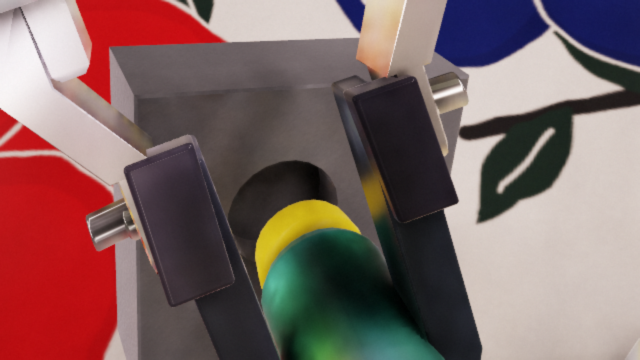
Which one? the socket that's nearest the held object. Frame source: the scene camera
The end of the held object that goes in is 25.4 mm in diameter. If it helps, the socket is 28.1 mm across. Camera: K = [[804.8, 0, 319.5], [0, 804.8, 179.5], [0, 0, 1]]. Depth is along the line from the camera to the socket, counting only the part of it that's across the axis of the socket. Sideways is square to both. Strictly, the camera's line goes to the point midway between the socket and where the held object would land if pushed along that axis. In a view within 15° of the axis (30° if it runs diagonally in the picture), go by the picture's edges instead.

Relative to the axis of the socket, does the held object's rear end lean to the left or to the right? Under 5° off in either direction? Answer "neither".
neither
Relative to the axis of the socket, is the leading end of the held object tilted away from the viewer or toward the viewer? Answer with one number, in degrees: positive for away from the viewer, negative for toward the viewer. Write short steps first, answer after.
Leading end at (300, 238)
30 mm back along its center line: (351, 326)
If it were straight, that would be at (353, 316)
The difference has a component of 6.8 px away from the viewer
At about 3.55 px/mm, that's 6.8 / 3.55 = 1.9 mm
Its rear end leans asin(1.9 / 30) = 4° that way, so its leading end points toward the viewer
=> -4
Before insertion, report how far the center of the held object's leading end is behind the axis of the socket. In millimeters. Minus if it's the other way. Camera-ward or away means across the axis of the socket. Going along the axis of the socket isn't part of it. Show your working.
Leading end at (300, 238), socket at (283, 214)
Gap along the axis ≈ 8.3 mm
Pushed straight in, it lands at (287, 220)
Its miss has a component of 7.0 px away from the viewer
Scale that way ≈ 3.38 px/mm
Offset = 7.0 / 3.38 = 2.1 mm
=> 2.1
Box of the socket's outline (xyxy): [227, 160, 337, 265]
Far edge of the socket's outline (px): (310, 252)
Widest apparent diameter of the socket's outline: 118 px
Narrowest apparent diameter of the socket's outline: 95 px
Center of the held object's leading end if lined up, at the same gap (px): (296, 232)
